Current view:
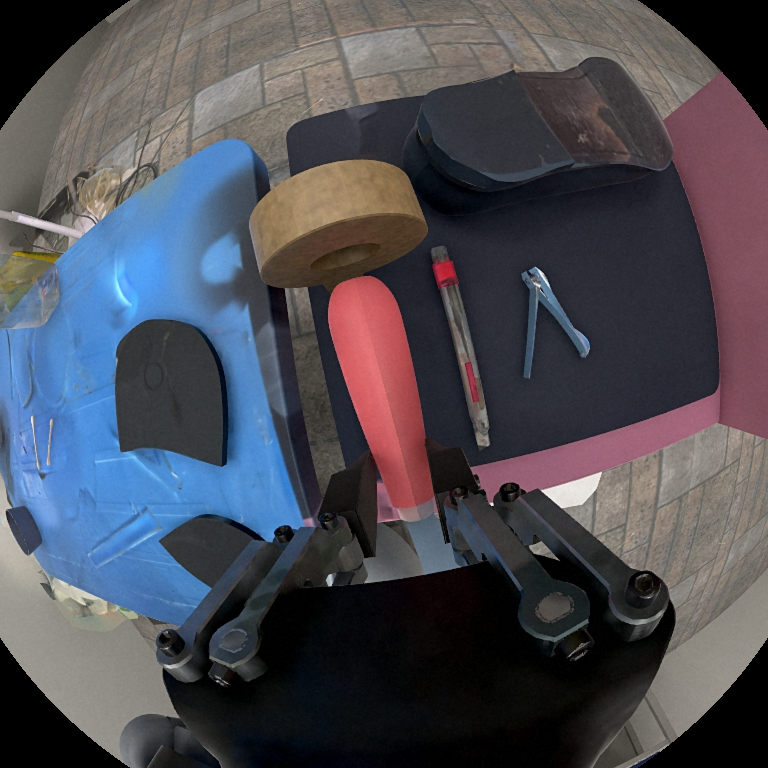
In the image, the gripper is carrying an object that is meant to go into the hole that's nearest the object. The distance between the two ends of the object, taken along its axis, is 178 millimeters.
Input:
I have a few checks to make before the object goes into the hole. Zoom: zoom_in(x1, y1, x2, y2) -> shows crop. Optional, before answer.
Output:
zoom_in(220, 150, 590, 520)
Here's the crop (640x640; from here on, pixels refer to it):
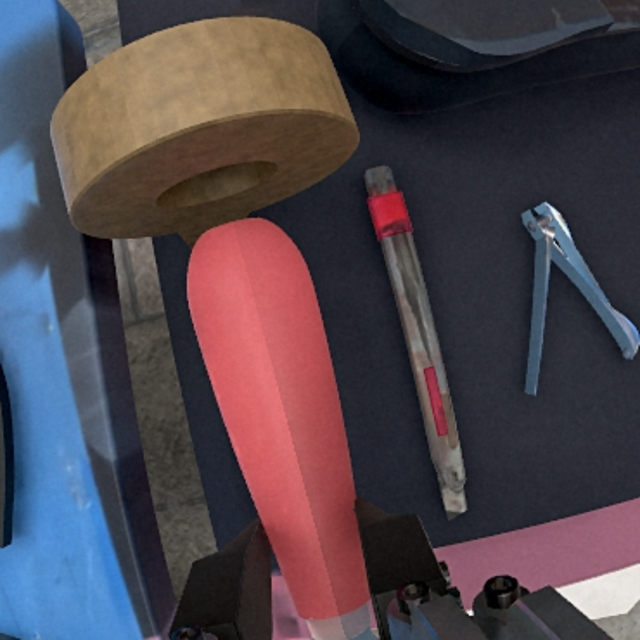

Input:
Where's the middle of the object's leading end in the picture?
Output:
(231, 227)

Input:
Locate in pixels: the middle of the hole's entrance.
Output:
(217, 185)

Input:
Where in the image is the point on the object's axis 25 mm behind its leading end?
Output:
(258, 320)

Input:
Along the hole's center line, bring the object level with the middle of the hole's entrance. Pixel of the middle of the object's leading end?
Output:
(220, 190)

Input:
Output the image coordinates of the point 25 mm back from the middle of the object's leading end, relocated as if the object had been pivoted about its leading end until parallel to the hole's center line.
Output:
(260, 320)

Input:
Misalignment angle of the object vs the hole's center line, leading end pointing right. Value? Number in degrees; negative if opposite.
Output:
1

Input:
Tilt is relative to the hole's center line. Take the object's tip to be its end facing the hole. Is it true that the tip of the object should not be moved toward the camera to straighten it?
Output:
No

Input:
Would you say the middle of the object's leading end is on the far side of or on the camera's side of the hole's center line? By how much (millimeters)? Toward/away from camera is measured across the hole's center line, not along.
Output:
4.7 mm to the far side
